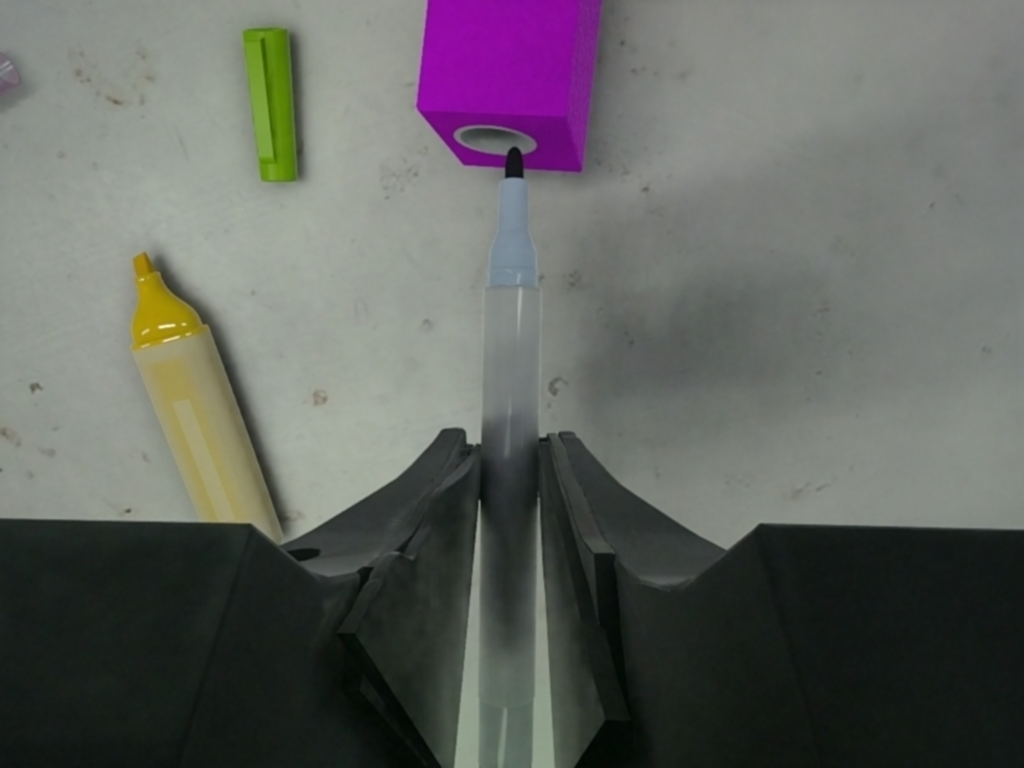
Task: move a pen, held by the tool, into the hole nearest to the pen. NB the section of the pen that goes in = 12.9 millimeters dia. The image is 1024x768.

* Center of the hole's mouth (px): (495, 141)
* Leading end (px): (514, 146)
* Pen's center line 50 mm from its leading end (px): (511, 374)
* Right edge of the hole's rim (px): (530, 145)
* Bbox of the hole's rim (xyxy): [459, 127, 530, 153]
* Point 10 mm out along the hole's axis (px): (490, 185)
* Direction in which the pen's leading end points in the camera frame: [0.02, -1.00, -0.03]
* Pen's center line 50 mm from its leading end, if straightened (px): (489, 372)
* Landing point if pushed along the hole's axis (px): (515, 138)
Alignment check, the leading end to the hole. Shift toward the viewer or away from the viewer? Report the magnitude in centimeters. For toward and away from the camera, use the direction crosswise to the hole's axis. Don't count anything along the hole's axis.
Away, 0.4 cm
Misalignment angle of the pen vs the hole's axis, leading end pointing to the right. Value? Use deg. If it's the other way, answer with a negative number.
-6
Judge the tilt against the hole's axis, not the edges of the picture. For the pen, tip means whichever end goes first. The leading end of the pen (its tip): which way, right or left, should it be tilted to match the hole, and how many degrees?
Right, 6°
